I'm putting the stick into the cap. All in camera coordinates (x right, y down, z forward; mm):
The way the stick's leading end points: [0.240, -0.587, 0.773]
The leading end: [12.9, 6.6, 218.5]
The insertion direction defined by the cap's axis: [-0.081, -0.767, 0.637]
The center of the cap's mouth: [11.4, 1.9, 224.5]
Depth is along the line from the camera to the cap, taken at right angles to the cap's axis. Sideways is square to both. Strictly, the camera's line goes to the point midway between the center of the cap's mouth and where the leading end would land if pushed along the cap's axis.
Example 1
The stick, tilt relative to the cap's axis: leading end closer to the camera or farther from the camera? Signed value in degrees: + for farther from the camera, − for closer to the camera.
16

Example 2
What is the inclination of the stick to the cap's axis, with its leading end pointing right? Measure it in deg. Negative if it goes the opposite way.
16

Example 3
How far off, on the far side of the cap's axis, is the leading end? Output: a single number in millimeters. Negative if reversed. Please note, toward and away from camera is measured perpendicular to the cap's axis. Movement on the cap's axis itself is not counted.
-1

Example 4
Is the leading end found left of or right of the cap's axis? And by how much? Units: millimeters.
1 mm right
